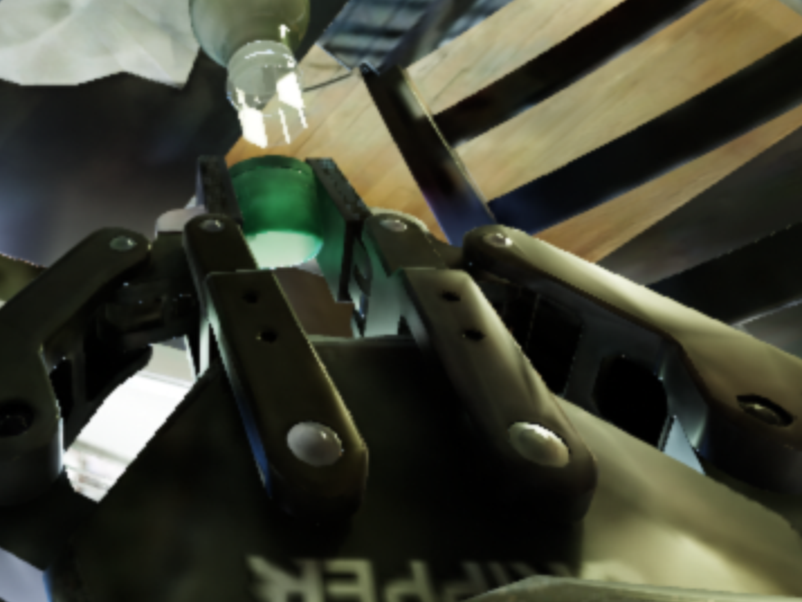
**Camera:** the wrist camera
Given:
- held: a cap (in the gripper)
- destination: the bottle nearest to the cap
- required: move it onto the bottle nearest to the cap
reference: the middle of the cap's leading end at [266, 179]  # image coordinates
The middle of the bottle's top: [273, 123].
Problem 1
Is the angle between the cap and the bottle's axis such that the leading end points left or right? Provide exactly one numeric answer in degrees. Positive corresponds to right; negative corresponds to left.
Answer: 3

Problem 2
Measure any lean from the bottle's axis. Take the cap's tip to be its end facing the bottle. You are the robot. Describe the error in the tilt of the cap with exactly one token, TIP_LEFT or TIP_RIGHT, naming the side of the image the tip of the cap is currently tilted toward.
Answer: TIP_RIGHT
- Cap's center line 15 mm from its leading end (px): [272, 229]
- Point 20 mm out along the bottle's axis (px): [283, 168]

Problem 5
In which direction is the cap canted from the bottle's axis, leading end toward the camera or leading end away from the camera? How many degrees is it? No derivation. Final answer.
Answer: 15° toward

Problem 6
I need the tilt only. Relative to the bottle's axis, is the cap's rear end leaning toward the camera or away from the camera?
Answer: Away
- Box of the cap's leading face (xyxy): [220, 154, 313, 201]
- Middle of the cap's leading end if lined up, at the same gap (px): [286, 181]

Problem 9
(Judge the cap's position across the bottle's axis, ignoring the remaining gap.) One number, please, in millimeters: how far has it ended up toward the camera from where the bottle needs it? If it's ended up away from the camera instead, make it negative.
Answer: +2 mm

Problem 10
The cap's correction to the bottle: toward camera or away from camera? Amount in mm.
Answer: Away from camera, 2 mm.
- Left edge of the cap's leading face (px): [220, 184]
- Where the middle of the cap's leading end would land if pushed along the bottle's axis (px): [255, 120]
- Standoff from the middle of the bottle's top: 25 mm
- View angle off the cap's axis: 61°
